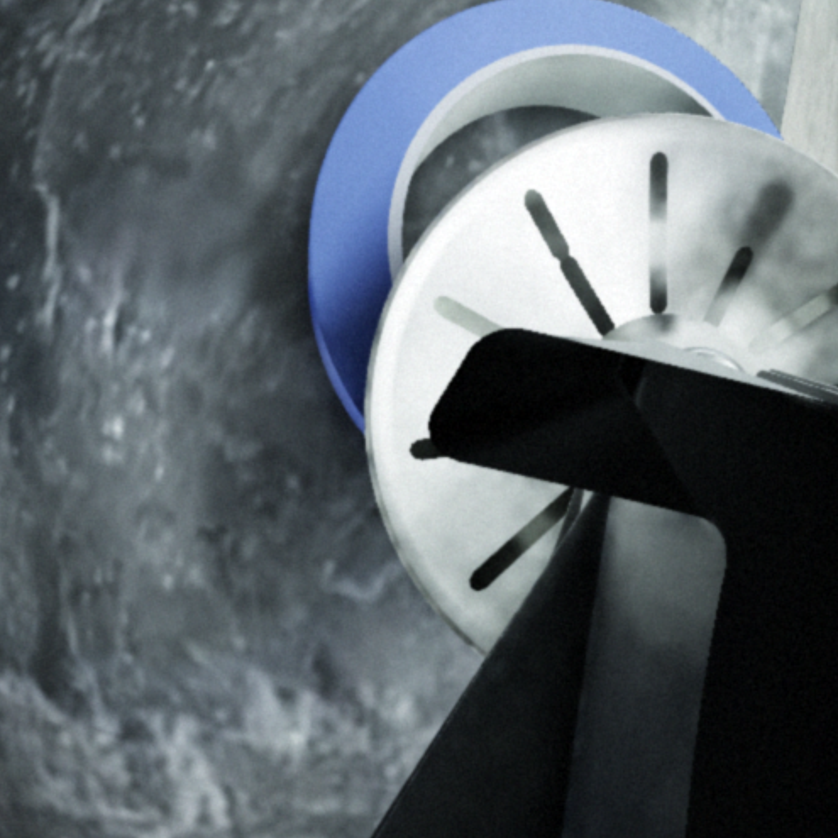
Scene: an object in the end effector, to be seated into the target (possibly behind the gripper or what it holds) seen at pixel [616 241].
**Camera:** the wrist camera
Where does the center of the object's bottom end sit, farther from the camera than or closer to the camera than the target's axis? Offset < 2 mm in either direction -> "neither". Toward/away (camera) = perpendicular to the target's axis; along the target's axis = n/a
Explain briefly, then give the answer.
Leading end at (666, 413), target at (616, 241)
Gap along the axis ≈ 16.1 mm
Pushed straight in, it lands at (617, 416)
Its miss has a component of 51.0 px closer to the camera
Scale that way ≈ 5.0 px/mm
Offset = 51.0 / 5.0 = 10.2 mm
=> Closer
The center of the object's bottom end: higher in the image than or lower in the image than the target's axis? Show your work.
Leading end at (666, 413), target at (616, 241)
Gap along the axis ≈ 16.1 mm
Pushed straight in, it lands at (617, 416)
Its miss has a component of 168.3 px down in the image
Scale that way ≈ 5.69 px/mm
Offset = 168.3 / 5.69 = 29.6 mm
=> Lower
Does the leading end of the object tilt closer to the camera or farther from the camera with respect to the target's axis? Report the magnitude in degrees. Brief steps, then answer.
If it were straight, the object would be seen about 32° from end-on
It's seen about 13° from end-on
Its rear end leans 32 - 13 = 19° closer to the camera, so its leading end points farther from the camera
=> 19° farther
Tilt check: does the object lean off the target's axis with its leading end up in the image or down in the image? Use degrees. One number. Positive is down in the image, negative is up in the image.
5
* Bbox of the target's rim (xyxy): [402, 54, 777, 457]
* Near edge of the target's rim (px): (407, 294)
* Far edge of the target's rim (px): (768, 209)
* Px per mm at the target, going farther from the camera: 4.8
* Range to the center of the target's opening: 11.5 cm
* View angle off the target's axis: 32°
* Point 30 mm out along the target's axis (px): (713, 188)
